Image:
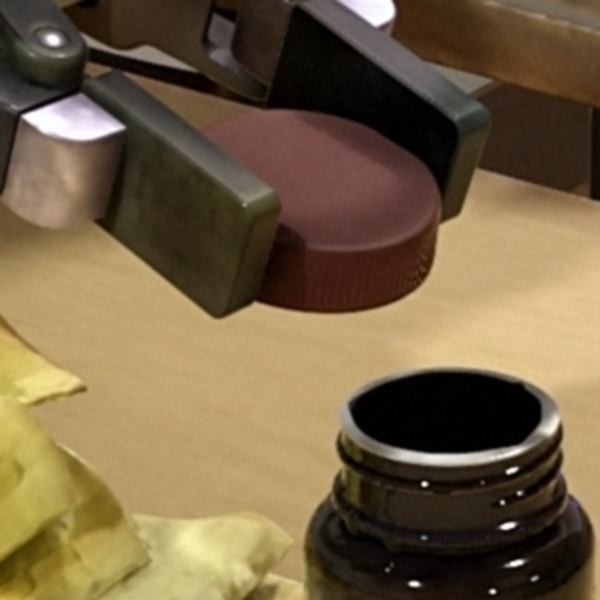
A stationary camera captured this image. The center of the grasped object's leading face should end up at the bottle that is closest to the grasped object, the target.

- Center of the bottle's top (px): (449, 412)
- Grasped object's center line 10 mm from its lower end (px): (310, 182)
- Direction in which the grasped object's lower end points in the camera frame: [-0.15, 0.81, 0.56]
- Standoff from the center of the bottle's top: 34.9 mm
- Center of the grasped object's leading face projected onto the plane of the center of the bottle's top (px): (303, 441)
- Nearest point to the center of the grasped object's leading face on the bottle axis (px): (449, 210)
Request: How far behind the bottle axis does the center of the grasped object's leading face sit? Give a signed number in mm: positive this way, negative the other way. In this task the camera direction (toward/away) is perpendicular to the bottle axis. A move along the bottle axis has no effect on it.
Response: -10.0
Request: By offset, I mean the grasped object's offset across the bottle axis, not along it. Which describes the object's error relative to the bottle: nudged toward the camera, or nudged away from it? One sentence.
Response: It's nudged toward the camera.
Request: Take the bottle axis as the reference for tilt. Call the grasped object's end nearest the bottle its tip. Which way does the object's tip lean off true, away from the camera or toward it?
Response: Away
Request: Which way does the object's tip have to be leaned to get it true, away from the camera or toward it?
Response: Toward
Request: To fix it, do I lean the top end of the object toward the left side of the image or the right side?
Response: Left side
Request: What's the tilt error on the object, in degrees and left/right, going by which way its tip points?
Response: 10° left
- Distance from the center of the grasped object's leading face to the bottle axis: 25.1 mm
